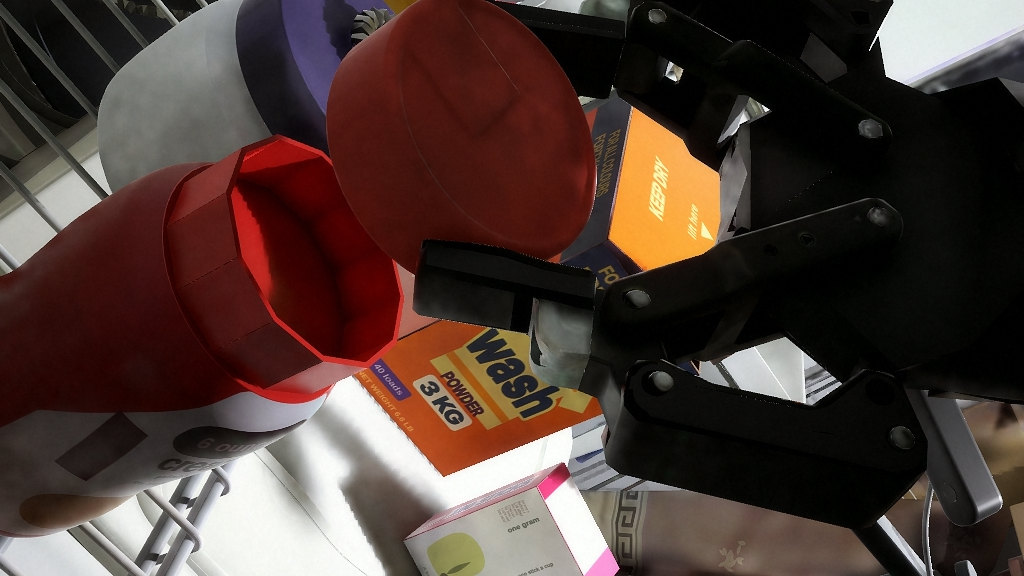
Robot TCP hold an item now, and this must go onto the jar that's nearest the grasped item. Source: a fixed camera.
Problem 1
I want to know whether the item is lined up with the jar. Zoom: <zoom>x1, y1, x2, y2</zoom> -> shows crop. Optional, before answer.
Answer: <zoom>60, 30, 580, 550</zoom>
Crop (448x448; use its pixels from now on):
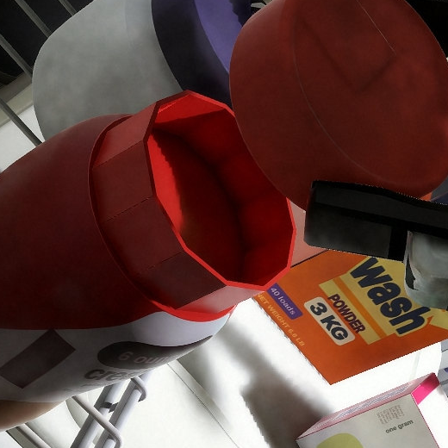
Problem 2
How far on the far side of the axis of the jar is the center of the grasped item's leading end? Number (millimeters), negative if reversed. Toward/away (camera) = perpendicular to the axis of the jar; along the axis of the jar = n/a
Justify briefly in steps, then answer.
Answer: Leading end at [325, 113], jar at [227, 188]
Gap along the axis ≈ 27.0 mm
Pushed straight on, it lands at [249, 154]
Its miss has a component of 36.2 px farther from the camera
Scale that way ≈ 1.96 px/mm
Offset = 36.2 / 1.96 = 18.5 mm
=> 18.5
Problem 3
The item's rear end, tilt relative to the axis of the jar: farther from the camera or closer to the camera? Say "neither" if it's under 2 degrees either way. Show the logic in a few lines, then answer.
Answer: If it were straight, the item would be seen about 64° from end-on
It's seen about 48° from end-on
Its rear end leans 64 - 48 = 16° closer to the camera, so its leading end points farther from the camera
=> Closer
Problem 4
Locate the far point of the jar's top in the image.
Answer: [275, 161]
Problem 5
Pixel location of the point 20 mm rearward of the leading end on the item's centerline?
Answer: [375, 83]
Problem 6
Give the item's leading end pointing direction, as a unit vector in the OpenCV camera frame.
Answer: [-0.68, 0.31, 0.67]
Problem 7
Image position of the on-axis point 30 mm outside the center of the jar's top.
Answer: [316, 141]
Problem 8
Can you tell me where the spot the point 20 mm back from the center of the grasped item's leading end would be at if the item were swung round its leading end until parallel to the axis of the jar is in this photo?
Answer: [386, 80]
